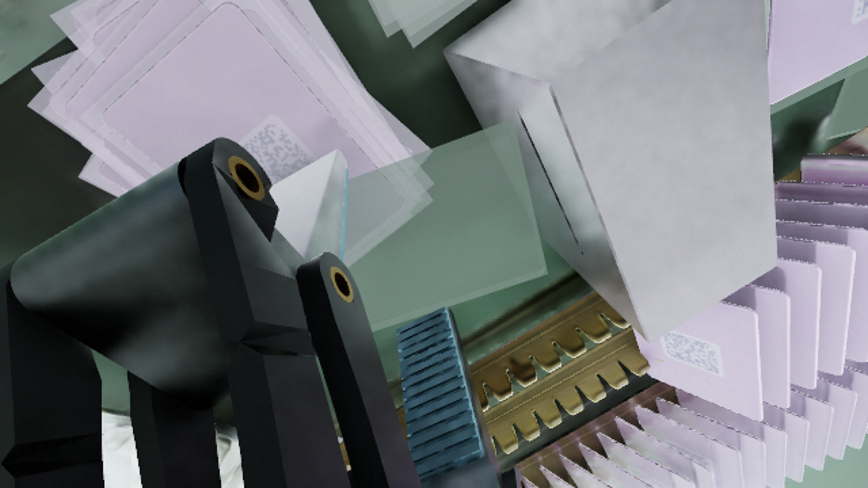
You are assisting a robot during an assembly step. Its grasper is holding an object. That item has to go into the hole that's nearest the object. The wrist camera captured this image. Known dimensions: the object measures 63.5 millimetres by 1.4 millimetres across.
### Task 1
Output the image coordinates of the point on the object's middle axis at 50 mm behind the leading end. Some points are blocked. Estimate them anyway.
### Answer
[396, 253]
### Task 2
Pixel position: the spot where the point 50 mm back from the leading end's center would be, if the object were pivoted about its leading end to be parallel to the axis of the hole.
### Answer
[412, 286]
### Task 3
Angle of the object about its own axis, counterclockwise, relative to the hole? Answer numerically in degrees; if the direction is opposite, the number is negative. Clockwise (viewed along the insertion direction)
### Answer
1
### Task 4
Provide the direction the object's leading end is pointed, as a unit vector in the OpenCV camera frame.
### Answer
[0.94, -0.33, -0.09]
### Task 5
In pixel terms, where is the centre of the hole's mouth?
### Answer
[555, 193]
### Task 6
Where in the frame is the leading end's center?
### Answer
[532, 206]
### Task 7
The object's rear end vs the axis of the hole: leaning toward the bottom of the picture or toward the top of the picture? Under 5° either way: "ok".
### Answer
Up
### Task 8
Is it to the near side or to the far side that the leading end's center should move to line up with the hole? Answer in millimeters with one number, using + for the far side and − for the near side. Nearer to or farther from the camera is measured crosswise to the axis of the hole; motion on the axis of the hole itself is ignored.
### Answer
-5
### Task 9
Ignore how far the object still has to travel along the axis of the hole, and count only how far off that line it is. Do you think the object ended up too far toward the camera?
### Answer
No
